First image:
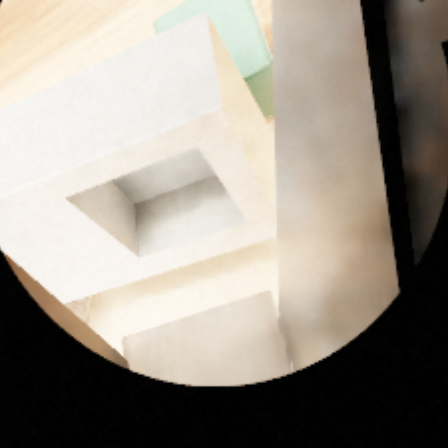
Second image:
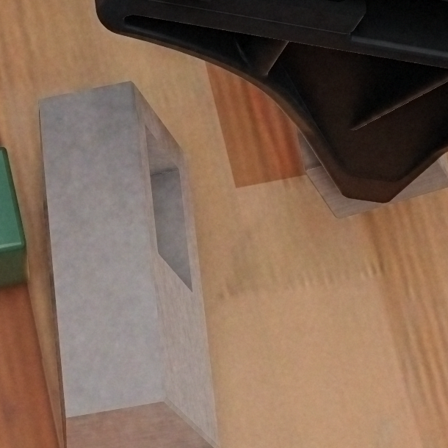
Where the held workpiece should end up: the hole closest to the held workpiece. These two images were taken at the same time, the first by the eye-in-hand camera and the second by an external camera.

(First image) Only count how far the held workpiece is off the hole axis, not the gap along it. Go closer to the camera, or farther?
Farther.

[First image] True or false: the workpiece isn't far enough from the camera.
True

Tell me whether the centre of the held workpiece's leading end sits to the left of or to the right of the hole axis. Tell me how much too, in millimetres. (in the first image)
Right, 8.0 mm

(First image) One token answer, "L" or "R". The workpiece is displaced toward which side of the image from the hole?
R

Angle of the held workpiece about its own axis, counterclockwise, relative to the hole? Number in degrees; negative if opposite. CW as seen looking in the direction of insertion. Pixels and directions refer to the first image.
-5

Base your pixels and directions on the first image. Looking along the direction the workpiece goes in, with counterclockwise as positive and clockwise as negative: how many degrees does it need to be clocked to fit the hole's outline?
5°

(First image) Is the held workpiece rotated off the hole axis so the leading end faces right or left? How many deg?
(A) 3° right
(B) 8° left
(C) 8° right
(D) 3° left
D

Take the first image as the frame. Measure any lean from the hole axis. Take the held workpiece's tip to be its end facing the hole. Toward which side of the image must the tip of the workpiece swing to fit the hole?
Right

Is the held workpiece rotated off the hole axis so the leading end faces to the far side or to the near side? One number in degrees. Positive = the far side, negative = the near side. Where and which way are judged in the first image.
5

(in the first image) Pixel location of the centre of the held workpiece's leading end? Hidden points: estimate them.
(216, 338)

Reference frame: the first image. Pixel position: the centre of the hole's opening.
(163, 211)

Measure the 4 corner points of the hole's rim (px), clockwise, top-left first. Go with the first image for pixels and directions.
(64, 198), (197, 145), (248, 222), (139, 258)

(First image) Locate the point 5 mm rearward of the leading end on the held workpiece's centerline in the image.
(220, 360)

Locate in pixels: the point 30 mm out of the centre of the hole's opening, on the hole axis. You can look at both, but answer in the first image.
(177, 326)

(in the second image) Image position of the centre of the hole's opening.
(169, 209)

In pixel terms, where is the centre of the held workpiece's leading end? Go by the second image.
(308, 141)

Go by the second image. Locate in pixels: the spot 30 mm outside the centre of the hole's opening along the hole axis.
(290, 186)

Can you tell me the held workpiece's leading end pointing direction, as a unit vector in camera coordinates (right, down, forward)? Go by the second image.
[-0.93, 0.28, 0.23]

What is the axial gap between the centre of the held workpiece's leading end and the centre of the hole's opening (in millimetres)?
36.0 mm

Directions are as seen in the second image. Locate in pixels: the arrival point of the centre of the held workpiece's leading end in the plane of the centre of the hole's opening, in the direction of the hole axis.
(162, 169)

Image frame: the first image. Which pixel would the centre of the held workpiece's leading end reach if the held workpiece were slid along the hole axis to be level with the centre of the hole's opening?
(195, 193)

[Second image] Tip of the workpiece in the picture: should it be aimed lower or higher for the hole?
higher
